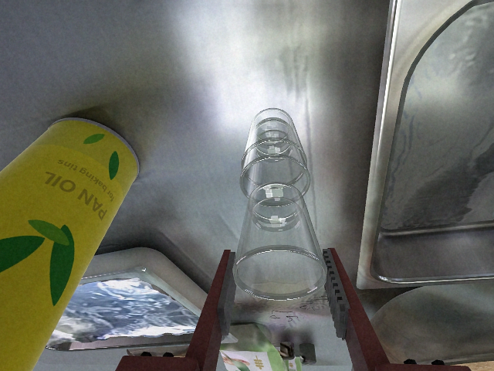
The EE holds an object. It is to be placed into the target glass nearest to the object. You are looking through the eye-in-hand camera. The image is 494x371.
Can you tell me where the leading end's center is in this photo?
[275, 202]
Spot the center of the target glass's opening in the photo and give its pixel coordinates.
[274, 184]
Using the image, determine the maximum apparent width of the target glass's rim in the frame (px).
66 px
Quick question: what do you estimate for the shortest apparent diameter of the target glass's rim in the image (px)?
47 px
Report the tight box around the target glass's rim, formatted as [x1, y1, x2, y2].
[242, 158, 308, 206]
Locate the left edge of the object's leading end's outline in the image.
[248, 203]
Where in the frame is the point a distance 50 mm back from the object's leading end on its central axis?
[278, 261]
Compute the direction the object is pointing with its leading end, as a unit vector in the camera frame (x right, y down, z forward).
[0.05, -0.64, 0.77]
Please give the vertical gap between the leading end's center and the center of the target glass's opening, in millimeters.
10.1 mm
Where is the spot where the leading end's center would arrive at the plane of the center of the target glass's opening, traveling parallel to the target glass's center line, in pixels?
[275, 192]
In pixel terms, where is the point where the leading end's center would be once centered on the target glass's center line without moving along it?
[275, 194]
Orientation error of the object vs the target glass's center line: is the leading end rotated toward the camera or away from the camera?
away
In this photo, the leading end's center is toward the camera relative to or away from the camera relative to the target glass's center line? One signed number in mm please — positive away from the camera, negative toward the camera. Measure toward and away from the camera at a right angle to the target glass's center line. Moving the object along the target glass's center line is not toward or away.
+7.9
